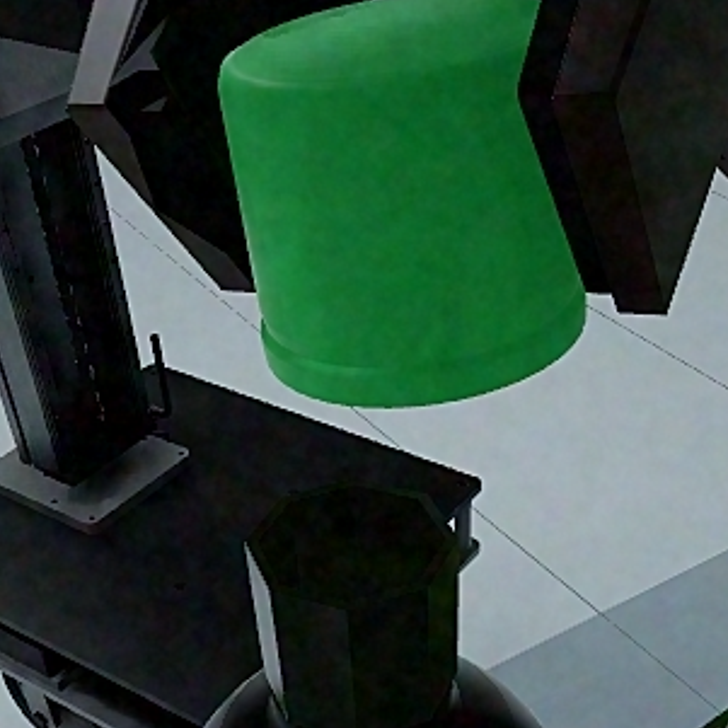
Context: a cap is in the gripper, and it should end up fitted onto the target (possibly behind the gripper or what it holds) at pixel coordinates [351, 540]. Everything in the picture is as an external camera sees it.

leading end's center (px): (424, 331)
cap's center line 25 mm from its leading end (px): (388, 33)
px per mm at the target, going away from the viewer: 5.3
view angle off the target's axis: 52.3°
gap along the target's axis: 0.0289 m
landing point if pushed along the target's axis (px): (427, 569)
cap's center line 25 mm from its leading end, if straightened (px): (419, 36)

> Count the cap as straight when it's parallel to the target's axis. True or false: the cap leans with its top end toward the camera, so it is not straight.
False

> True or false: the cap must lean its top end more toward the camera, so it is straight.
True

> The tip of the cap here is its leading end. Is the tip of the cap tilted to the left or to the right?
The tip is tilted to the right.

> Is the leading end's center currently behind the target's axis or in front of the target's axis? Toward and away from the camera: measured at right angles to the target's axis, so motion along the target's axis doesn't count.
in front

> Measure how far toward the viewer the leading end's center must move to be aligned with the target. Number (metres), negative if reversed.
-0.0060

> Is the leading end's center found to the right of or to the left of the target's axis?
right
